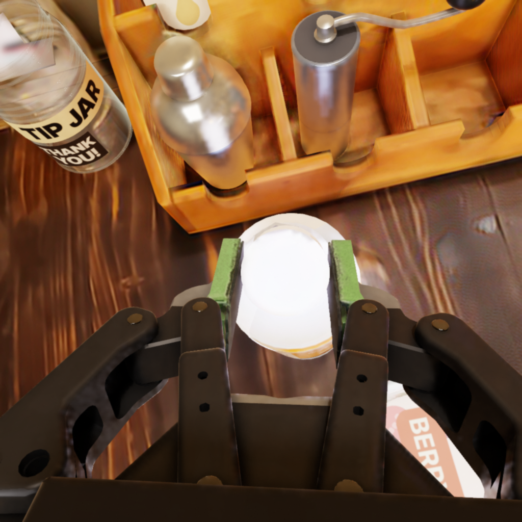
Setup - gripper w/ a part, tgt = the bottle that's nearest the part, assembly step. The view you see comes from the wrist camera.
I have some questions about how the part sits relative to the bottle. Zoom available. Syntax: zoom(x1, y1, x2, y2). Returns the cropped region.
zoom(160, 170, 350, 360)
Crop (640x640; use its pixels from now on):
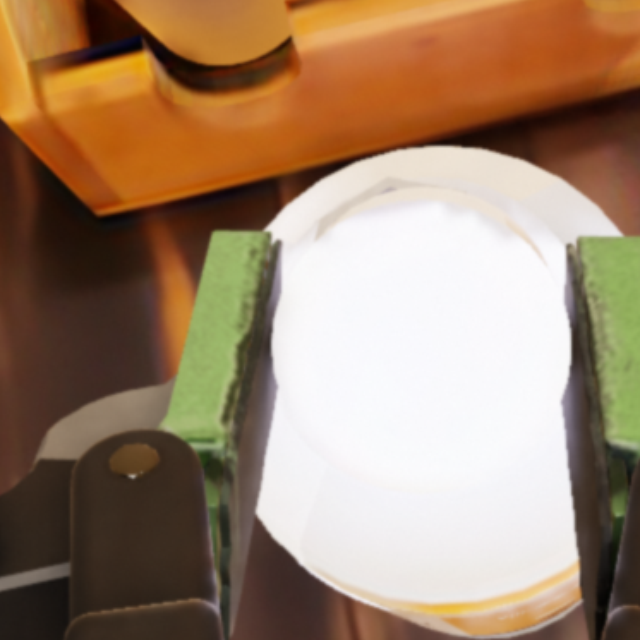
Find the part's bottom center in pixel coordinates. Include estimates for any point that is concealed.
(424, 320)
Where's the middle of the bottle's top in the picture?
(403, 275)
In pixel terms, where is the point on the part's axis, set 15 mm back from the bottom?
(421, 343)
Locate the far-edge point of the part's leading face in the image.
(374, 196)
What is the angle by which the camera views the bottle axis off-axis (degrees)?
17
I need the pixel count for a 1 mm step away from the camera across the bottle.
7.3
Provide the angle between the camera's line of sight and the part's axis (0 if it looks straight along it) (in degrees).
10
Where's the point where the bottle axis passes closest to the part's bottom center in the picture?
(397, 258)
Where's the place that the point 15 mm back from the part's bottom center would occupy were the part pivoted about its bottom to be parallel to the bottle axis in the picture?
(413, 287)
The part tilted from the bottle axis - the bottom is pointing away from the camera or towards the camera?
away
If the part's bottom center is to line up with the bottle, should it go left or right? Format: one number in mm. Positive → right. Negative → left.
-0.6
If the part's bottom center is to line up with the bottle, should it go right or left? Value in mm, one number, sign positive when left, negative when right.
0.6
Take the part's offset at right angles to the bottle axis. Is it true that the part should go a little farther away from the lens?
Yes
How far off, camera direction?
8.8 mm too close to the camera.
